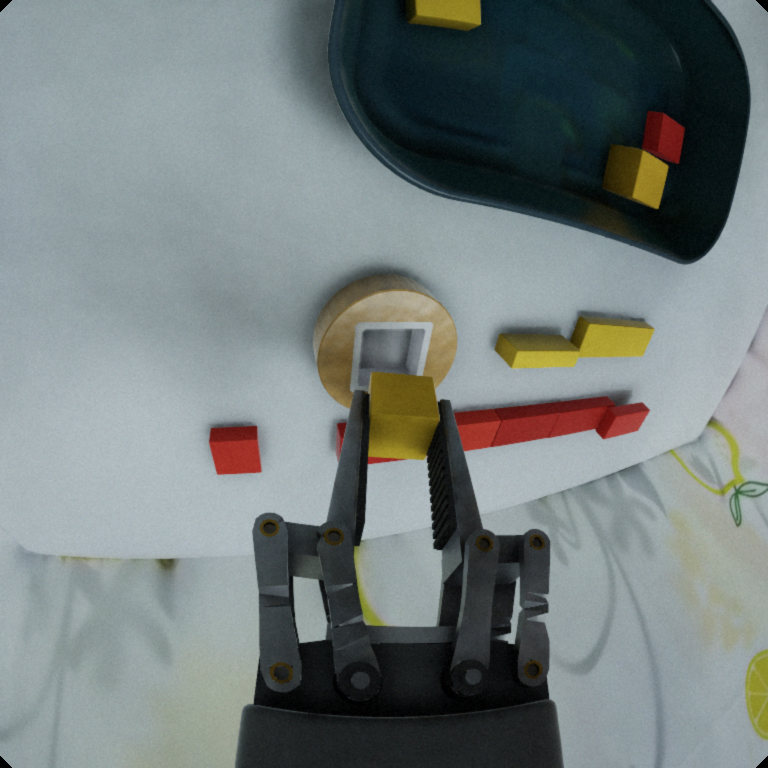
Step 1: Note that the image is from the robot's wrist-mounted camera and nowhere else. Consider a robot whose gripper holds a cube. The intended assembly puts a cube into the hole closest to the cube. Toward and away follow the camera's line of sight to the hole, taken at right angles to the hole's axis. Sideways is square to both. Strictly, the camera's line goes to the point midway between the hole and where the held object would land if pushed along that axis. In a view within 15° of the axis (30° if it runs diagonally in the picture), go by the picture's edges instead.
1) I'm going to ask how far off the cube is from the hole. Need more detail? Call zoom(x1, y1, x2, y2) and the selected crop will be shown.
zoom(310, 310, 470, 470)
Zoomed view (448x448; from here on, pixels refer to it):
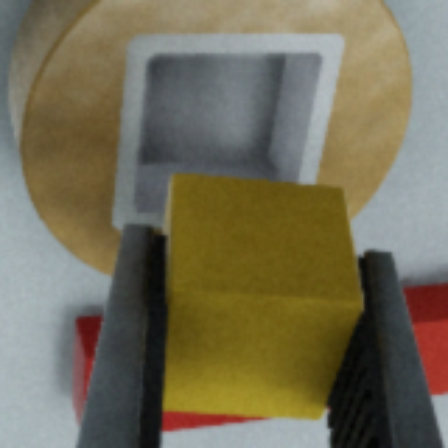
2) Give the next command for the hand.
Swing the cube's rear end 16° to the right, pivoting on its leading end. Move the cube 5.2 mm to the right and 9.5 mm nearer to the camera. Then guide it straight in.
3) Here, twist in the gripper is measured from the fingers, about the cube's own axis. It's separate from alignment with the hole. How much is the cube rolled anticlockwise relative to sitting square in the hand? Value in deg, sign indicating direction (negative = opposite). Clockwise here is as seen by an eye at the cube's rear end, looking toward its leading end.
1
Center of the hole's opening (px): [226, 134]
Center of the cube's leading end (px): [246, 240]
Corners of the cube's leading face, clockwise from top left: [171, 167], [347, 183], [311, 304], [153, 292]
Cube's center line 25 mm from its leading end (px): [252, 354]
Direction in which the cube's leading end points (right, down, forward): [-0.01, -0.68, 0.73]
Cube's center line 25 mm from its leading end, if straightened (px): [293, 338]
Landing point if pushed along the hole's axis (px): [219, 184]
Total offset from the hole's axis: 10.9 mm
